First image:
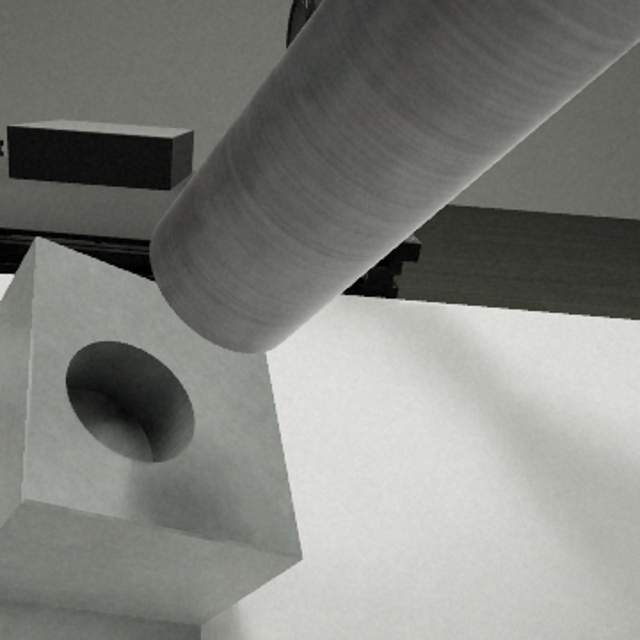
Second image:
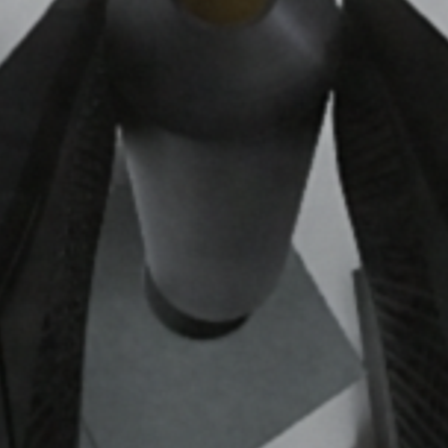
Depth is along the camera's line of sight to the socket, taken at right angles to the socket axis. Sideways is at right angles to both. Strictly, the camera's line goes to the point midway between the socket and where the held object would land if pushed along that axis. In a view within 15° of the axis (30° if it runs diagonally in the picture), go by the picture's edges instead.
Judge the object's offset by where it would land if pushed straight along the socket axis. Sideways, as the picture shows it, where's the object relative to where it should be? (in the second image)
Too far right
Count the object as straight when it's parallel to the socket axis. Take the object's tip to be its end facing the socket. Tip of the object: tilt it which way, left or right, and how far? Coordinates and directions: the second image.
2° to the left
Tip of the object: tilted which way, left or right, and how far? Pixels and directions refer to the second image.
2° to the right
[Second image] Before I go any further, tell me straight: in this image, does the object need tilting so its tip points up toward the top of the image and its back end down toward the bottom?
Yes
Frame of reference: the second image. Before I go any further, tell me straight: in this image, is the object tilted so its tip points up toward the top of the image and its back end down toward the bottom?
No
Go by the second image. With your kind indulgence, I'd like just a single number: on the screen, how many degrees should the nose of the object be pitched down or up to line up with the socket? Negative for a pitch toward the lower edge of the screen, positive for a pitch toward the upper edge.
+9°
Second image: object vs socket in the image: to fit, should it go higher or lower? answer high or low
low
